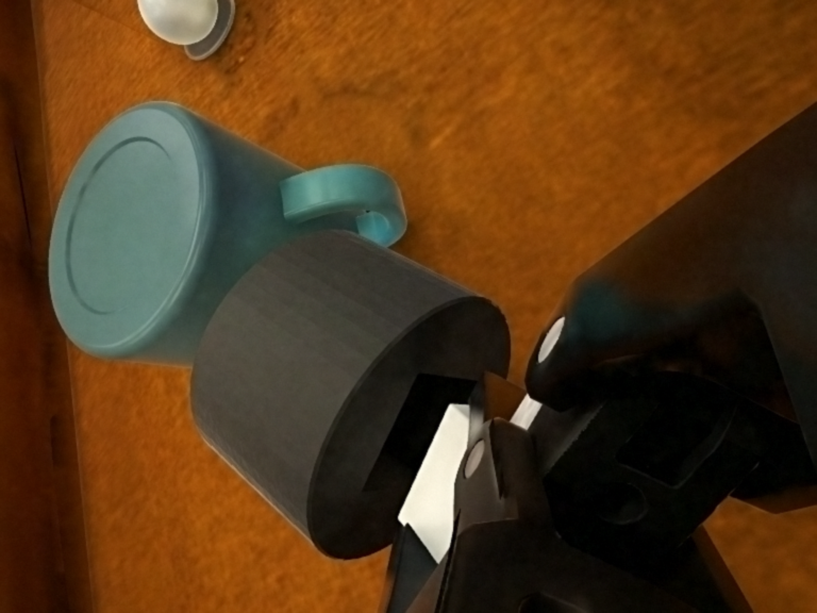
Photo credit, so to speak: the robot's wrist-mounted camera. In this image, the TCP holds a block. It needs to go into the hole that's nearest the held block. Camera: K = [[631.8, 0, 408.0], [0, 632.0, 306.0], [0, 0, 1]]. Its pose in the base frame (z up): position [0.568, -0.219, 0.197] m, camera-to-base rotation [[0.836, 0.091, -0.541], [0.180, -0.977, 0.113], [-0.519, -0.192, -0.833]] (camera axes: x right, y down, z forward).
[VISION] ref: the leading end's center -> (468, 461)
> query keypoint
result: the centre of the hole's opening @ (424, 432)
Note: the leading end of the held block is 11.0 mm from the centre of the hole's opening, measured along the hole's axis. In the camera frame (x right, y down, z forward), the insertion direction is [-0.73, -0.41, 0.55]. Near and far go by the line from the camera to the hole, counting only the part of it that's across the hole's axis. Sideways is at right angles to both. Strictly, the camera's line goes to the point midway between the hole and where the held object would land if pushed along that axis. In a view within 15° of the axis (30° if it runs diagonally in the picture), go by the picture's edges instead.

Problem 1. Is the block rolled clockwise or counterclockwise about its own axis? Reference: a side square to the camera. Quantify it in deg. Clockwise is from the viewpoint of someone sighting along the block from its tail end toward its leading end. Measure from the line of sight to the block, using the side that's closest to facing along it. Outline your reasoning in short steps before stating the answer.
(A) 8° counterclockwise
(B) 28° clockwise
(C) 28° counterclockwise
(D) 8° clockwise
Across its leading end, its midline runs from (443, 514) to (494, 405)
Square to the camera, that would run from (424, 509) to (511, 413)
So it's rolled about 28° counterclockwise
So: C

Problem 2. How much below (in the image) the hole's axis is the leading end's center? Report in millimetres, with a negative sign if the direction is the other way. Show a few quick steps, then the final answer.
Leading end at (468, 461), hole at (424, 432)
Gap along the axis ≈ 11.0 mm
Pushed straight in, it lands at (424, 430)
Its miss has a component of 1.9 px up in the image
Scale that way ≈ 5.09 px/mm
Offset = 1.9 / 5.09 = 0.4 mm
So: -0.4

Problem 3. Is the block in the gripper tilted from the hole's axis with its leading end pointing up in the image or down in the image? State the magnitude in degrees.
up, 7°

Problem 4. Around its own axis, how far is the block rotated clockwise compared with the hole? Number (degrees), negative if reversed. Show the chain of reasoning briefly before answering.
Across its leading end, its midline runs from (443, 514) to (494, 405)
Matched to the hole, that would run from (437, 514) to (499, 406)
So it's rolled about 7° counterclockwise
So: -7

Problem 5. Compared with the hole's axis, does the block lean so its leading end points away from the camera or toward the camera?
away

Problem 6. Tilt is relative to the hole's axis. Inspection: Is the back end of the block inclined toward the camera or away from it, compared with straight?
The back end is inclined 12° toward the camera.

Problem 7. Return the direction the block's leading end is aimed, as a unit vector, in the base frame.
[-0.89, 0.39, -0.24]

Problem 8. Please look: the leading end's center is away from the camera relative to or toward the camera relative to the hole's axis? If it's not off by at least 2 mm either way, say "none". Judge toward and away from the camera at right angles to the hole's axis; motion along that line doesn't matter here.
none

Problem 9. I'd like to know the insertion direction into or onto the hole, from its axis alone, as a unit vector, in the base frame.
[-0.94, 0.33, 0.00]

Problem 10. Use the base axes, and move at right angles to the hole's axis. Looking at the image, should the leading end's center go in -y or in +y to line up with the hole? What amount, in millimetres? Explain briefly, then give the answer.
Move down in the image ≈ 0.4 mm, along [-0.32, -0.91, 0.26]
Move away from the camera ≈ 0.2 mm, along [-0.09, -0.25, -0.97]
y: 0.4 × -0.91 + 0.2 × -0.25 = -0.4 mm
So: -y, 0.4 mm

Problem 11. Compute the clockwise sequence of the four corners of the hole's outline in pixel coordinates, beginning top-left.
(418, 372), (479, 380), (429, 482), (360, 492)

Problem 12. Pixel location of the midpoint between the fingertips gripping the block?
(487, 468)

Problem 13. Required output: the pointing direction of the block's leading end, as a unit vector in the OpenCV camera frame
[-0.55, -0.41, 0.72]

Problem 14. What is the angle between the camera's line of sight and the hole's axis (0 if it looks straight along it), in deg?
64°
